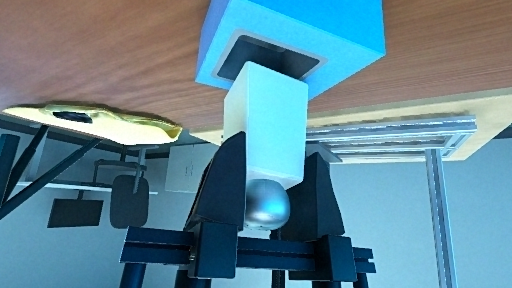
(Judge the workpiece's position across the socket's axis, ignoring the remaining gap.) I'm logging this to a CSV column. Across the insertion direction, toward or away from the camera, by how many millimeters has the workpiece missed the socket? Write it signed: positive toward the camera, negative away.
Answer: -14
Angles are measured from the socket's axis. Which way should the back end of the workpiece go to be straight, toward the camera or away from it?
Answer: Away from the camera, by 15°.
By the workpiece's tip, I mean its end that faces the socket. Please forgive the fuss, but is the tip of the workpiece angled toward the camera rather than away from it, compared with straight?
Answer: No
